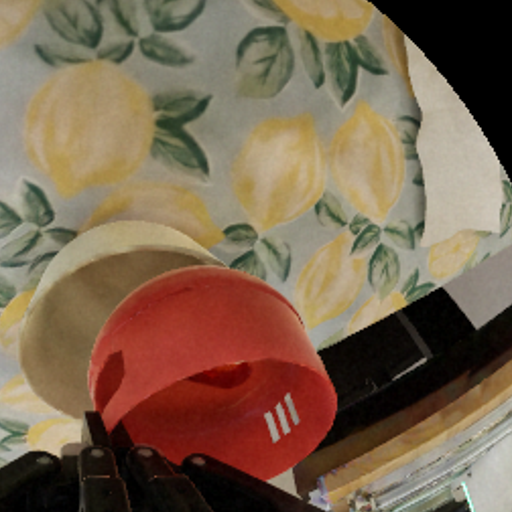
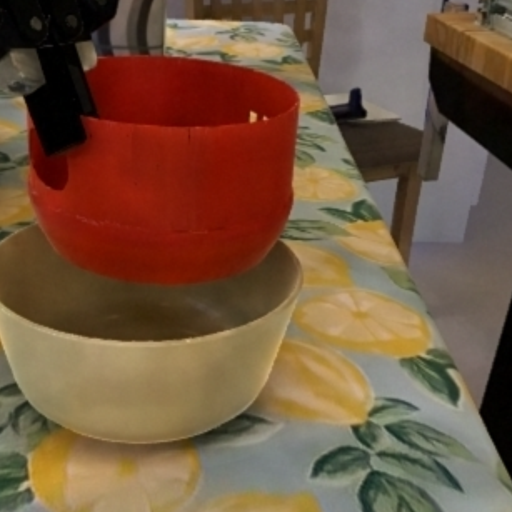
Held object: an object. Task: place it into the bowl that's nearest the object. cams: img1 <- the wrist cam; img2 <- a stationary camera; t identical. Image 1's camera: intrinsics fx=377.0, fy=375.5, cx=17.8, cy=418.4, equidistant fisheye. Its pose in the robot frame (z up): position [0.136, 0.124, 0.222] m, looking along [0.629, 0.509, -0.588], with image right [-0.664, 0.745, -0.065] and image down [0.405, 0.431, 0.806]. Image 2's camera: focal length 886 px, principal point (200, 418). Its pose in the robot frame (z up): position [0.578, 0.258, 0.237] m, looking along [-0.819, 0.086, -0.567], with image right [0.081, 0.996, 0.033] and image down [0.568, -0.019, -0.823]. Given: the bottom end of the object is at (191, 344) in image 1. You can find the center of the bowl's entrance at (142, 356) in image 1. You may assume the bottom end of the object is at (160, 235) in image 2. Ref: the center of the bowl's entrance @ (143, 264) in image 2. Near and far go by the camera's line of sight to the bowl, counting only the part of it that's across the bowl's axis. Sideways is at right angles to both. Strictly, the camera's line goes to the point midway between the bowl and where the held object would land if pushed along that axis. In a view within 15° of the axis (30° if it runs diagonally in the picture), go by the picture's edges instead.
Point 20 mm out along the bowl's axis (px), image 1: (148, 382)
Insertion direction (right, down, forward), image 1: [0.06, -0.81, 0.59]
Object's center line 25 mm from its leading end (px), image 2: (161, 185)
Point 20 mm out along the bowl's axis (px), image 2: (143, 223)
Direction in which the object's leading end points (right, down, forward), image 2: [-0.05, 0.82, 0.57]
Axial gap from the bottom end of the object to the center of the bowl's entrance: 2.0 mm
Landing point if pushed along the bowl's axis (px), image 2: (160, 239)
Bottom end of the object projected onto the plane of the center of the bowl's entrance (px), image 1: (190, 342)

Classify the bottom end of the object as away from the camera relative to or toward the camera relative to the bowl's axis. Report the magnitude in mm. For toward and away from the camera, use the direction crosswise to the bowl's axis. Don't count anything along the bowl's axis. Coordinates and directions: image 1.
Toward, 1.1 mm
